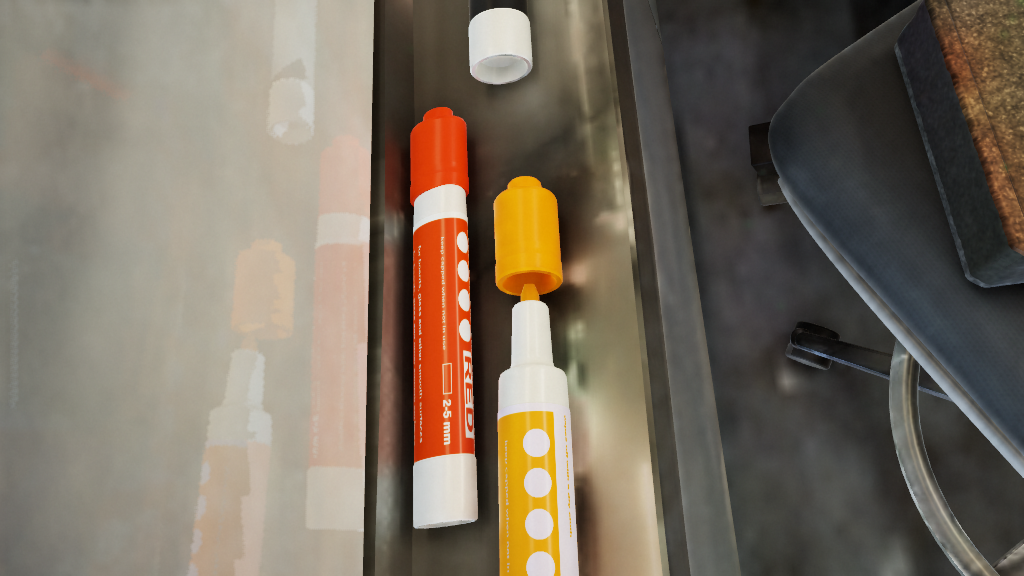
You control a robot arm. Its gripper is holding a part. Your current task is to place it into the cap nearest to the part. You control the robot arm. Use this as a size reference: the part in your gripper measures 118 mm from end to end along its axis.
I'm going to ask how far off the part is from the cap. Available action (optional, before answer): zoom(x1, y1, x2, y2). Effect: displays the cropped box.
zoom(450, 220, 630, 400)
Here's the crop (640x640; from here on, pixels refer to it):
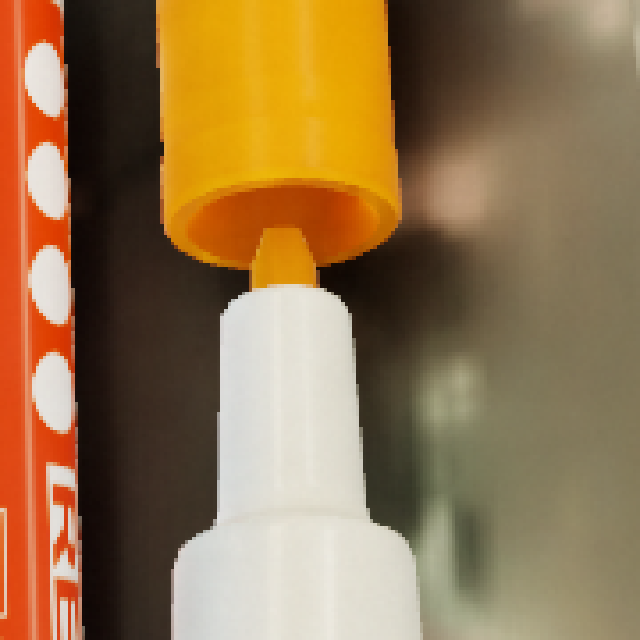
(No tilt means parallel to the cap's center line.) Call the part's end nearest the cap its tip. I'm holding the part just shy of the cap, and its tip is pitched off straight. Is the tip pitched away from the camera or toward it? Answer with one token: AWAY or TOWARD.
AWAY
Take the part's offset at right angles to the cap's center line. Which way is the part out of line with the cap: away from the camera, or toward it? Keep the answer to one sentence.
It is out of line toward the camera.
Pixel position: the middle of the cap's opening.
(282, 226)
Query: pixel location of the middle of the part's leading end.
(282, 230)
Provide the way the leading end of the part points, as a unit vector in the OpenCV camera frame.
[-0.02, -0.90, 0.44]
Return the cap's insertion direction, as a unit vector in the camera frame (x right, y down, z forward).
[-0.04, -0.92, 0.39]
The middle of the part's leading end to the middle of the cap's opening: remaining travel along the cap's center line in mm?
1.8 mm
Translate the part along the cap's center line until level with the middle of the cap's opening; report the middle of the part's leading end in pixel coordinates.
(281, 207)
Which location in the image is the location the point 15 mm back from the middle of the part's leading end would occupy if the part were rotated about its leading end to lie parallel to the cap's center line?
(292, 424)
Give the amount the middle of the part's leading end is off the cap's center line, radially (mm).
3.4
